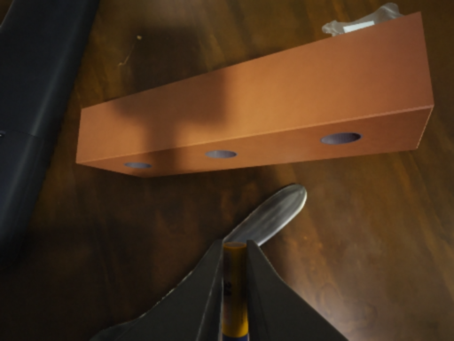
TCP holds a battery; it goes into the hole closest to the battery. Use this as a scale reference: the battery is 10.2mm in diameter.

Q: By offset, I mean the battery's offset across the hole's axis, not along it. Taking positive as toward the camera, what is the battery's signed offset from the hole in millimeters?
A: -5.3 mm
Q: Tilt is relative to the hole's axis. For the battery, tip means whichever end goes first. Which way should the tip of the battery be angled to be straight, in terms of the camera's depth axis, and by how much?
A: Away from the camera, 10°
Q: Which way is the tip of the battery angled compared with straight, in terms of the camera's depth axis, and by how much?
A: Toward the camera, 10°
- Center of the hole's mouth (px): [221, 154]
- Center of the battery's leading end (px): [234, 244]
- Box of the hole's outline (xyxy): [206, 150, 236, 158]
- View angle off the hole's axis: 76°
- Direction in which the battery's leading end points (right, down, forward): [0.00, -1.00, 0.02]
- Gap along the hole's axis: 35.0 mm
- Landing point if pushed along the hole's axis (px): [234, 157]
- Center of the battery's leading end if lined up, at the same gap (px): [220, 245]
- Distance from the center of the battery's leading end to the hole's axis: 7.5 mm
